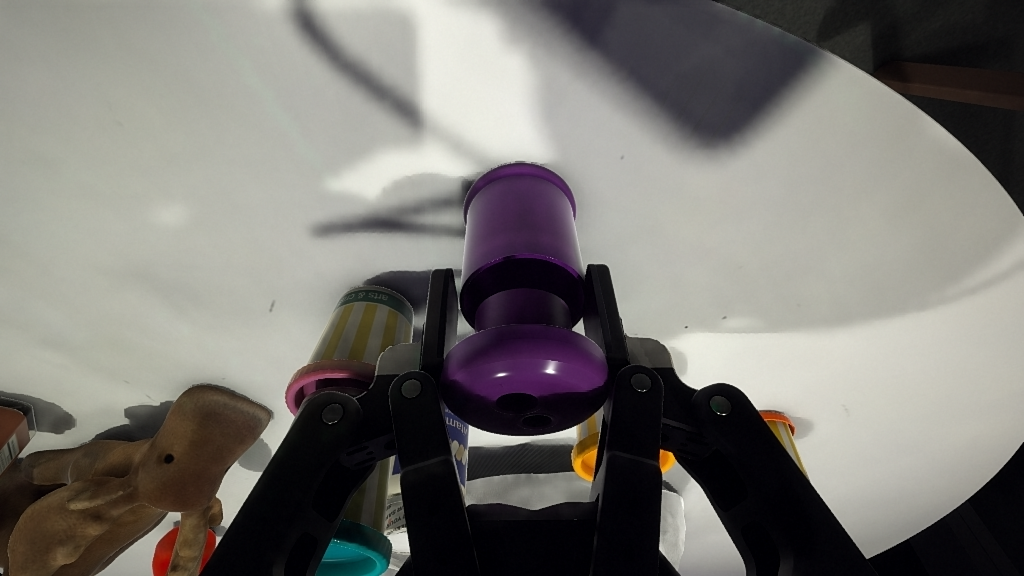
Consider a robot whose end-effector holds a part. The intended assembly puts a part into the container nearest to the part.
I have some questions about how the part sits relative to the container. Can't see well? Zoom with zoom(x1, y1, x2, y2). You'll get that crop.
zoom(390, 210, 650, 470)
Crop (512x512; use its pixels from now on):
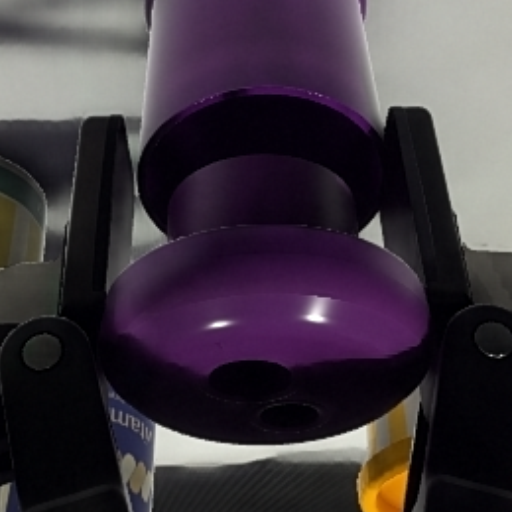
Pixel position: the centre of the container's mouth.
(263, 185)
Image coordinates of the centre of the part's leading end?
(261, 213)
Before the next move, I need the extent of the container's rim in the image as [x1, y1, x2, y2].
[147, 96, 380, 259]
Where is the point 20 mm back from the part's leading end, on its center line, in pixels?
(265, 329)
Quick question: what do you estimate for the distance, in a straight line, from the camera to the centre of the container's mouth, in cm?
15.0 cm
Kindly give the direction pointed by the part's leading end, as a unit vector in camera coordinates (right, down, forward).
[-0.01, -0.77, 0.64]
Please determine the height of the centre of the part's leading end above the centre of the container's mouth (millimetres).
11.0
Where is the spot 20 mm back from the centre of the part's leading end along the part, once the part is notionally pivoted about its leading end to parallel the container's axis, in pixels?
(266, 319)
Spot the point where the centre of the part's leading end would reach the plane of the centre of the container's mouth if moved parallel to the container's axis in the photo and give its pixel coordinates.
(259, 164)
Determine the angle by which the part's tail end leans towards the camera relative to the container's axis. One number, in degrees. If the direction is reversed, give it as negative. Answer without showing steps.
-7
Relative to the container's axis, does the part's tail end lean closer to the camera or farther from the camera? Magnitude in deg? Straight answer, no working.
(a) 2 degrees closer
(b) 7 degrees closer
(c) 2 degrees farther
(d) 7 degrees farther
d
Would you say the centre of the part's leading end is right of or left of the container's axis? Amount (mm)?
0.6 mm left
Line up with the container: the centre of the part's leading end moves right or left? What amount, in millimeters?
0.6 mm right
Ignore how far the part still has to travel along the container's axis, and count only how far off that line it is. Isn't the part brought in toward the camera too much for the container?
Yes
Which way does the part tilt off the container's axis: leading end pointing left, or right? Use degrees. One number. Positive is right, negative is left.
+1
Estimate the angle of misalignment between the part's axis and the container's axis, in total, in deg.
7
